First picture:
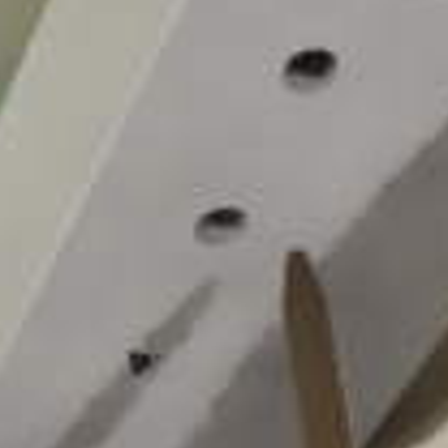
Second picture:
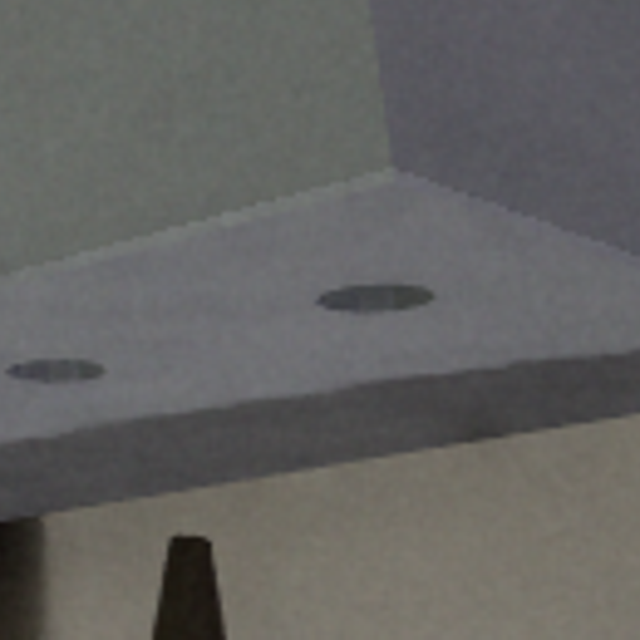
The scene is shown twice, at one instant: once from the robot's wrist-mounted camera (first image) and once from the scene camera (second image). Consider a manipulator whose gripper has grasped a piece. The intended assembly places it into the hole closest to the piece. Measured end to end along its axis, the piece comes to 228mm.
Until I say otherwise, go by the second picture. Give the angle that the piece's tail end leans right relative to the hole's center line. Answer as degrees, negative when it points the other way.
-6
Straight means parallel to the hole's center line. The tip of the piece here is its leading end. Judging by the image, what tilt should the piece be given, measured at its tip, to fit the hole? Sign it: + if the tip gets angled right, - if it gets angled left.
-6°
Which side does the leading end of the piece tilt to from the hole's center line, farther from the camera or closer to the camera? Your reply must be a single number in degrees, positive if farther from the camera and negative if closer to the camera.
8
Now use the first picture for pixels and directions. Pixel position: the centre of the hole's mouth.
(221, 226)
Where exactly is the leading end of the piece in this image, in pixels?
(296, 256)
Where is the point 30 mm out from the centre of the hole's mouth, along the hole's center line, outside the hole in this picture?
(287, 422)
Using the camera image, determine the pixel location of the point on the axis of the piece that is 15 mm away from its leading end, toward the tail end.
(312, 350)
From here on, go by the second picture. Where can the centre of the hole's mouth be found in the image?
(57, 371)
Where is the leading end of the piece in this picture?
(189, 540)
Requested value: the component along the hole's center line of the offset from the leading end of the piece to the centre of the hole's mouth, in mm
10.8
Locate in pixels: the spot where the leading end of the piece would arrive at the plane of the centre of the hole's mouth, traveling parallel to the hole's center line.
(174, 362)
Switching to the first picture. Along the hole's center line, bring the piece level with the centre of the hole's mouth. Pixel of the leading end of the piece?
(272, 191)
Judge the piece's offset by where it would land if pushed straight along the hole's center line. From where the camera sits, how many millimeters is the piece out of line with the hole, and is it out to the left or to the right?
6.9 mm, to the right
